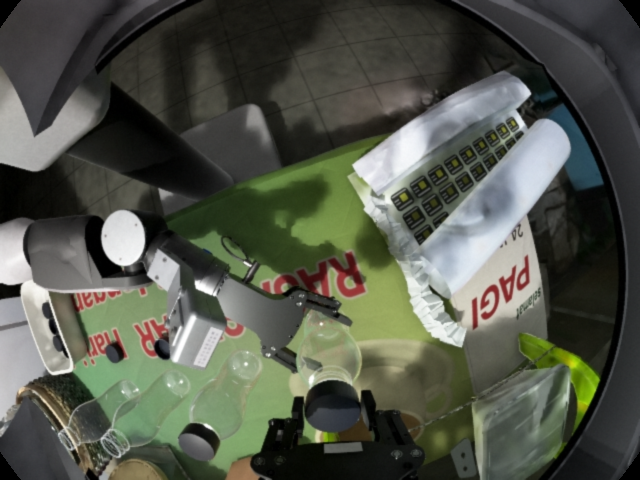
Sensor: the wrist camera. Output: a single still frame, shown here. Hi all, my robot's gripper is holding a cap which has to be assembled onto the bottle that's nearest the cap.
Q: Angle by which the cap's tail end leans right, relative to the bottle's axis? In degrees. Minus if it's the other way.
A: -0.5
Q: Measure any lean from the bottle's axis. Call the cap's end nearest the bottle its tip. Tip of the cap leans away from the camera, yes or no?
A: No
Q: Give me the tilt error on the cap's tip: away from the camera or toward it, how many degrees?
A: Toward the camera, 4.8°
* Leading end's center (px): [332, 400]
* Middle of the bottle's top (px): [331, 396]
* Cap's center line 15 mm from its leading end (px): [333, 412]
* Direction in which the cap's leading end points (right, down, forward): [-0.01, -0.06, 1.00]
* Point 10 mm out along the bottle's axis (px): [332, 402]
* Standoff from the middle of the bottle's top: 6.6 mm
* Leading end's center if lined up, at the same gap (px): [332, 400]
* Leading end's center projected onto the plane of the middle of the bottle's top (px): [331, 395]
